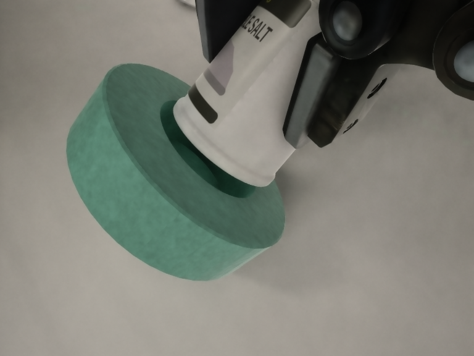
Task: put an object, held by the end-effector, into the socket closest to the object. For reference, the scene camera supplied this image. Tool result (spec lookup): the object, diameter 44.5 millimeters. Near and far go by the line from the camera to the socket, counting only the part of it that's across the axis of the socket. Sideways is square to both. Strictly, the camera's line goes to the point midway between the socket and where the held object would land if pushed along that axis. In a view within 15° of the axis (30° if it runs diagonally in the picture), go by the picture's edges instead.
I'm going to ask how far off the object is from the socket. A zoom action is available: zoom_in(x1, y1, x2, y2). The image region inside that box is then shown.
zoom_in(160, 0, 410, 250)
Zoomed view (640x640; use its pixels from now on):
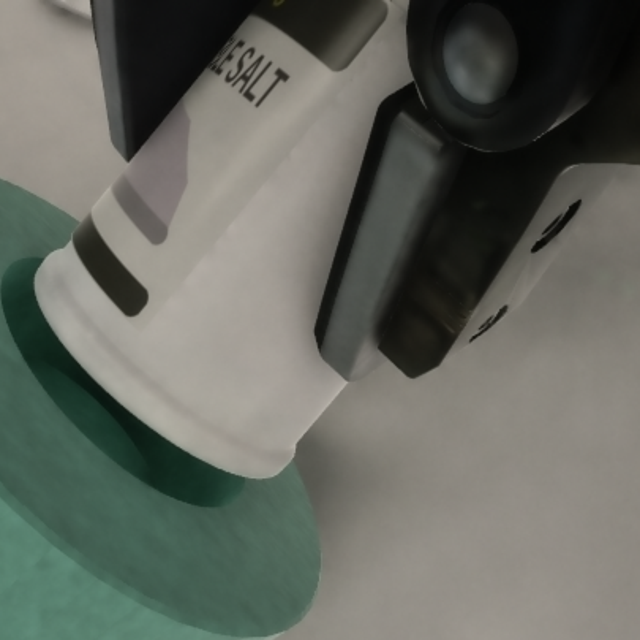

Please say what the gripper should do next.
Swing the object's tail end 6° toward the bottom of the picture and 5° toward the viewer, pivoting on its leading end. Shift the object 2.1 mm toward the top of the picture and 2.4 mm toward the viewer. Then push it straight in.
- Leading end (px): [161, 372]
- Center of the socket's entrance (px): [136, 377]
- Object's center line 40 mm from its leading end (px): [359, 140]
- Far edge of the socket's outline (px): [174, 342]
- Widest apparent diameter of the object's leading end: 313 px
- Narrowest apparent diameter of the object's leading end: 91 px
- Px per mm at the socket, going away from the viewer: 2.8
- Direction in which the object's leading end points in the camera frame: [-0.64, 0.69, 0.34]
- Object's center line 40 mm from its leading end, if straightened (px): [383, 163]
